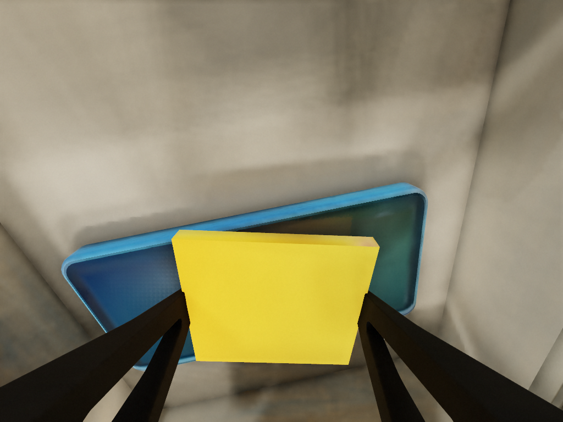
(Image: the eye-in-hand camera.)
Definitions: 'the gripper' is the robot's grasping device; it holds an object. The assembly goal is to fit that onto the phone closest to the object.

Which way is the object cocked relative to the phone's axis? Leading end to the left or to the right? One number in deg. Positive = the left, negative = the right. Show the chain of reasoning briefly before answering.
Leading end at (274, 299)
10 mm back along its center line: (273, 316)
If it were straight, that would be at (276, 316)
The difference has a component of 2.5 px to the left
At about 2.19 px/mm, that's 2.5 / 2.19 = 1.1 mm
Its back end leans asin(1.1 / 10) = 6° that way, so its leading end points to the right
Final answer: -6
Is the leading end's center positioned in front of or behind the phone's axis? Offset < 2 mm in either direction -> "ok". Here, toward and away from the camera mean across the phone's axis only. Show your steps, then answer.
Leading end at (274, 299), phone at (264, 293)
Gap along the axis ≈ 5.6 mm
Pushed straight on, it lands at (273, 291)
Its miss has a component of 1.0 px toward the viewer
Scale that way ≈ 1.46 px/mm
Offset = 1.0 / 1.46 = 0.7 mm
Final answer: ok
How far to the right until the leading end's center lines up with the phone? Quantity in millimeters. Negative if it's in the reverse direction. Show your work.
Leading end at (274, 299), phone at (264, 293)
Gap along the axis ≈ 5.6 mm
Pushed straight on, it lands at (273, 291)
Its miss has a component of 9.4 px to the right
Scale that way ≈ 1.93 px/mm
Offset = 9.4 / 1.93 = 4.9 mm
Final answer: -4.9
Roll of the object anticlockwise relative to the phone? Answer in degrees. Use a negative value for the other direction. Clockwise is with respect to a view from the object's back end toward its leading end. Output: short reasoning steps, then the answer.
Across its leading end, its midline runs from (191, 297) to (357, 302)
Matched to the phone, that would run from (195, 309) to (358, 289)
So it's rolled about 11° clockwise
Final answer: -11
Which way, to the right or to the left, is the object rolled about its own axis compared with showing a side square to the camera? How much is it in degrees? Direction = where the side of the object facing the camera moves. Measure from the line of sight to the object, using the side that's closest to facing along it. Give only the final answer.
1° left
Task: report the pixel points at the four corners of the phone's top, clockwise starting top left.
(49, 262), (432, 185), (416, 315), (135, 375)
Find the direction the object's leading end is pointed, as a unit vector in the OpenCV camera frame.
[0.01, -0.42, 0.91]
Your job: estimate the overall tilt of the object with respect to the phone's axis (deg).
7
